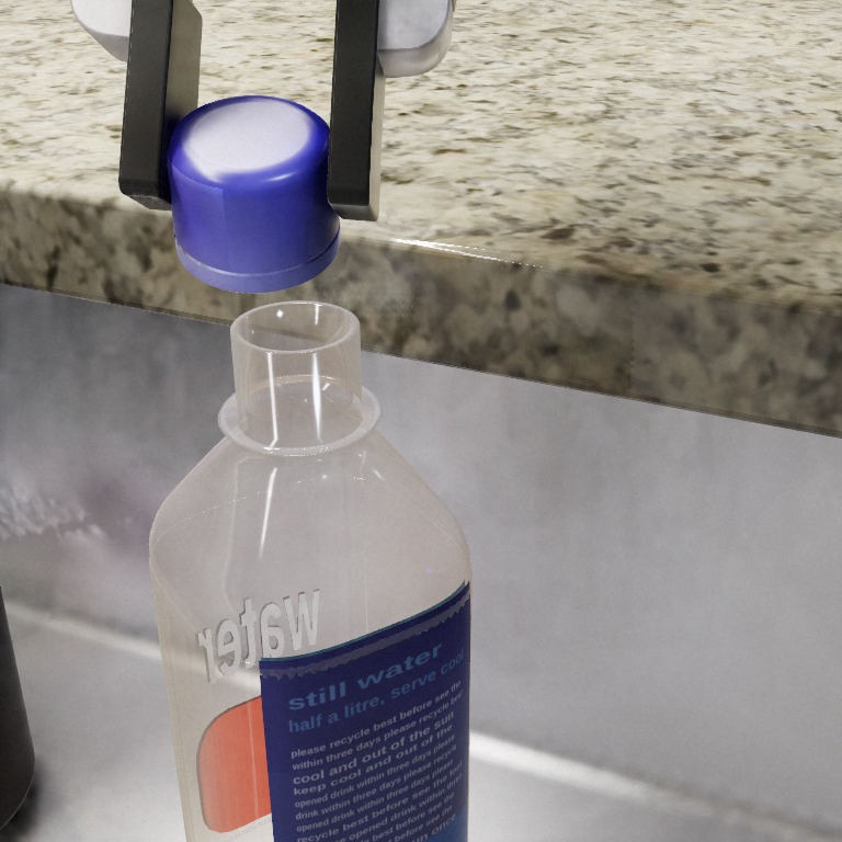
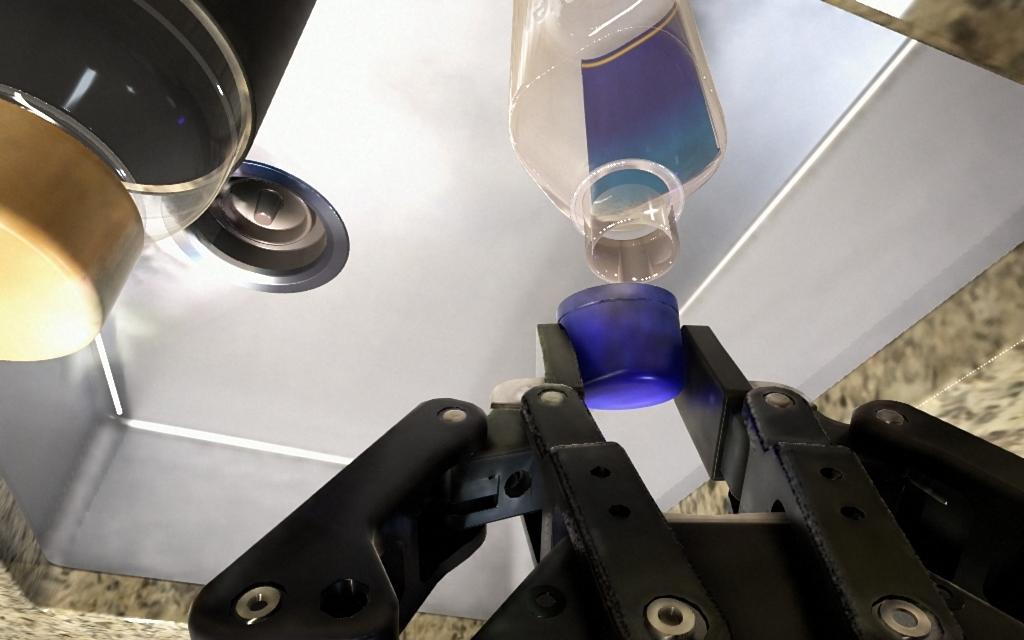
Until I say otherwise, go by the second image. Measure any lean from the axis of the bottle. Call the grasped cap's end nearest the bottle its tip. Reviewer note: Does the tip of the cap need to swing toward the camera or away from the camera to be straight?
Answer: The tip needs to swing 17° away from the camera.
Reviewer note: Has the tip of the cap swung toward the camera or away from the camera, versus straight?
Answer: The tip has swung 17° toward the camera.
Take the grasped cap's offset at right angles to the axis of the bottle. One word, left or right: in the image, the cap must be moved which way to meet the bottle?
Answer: right
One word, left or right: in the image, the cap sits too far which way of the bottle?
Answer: left
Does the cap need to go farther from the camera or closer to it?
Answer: Closer to the camera, by 0.6 mm.
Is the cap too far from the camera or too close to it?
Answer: Too far from the camera, by 0.6 mm.
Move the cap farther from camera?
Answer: No
